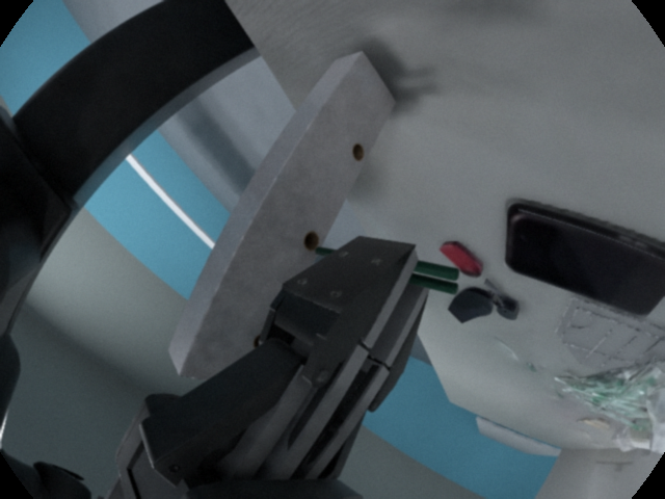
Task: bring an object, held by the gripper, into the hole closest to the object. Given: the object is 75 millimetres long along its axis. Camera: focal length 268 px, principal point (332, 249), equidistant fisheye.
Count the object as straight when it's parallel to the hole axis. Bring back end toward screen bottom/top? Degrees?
Toward screen bottom, 4°
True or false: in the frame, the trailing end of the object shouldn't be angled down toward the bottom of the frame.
False
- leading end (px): (317, 250)
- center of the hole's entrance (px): (311, 241)
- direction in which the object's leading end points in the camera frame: [-0.70, -0.15, 0.70]
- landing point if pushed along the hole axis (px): (310, 248)
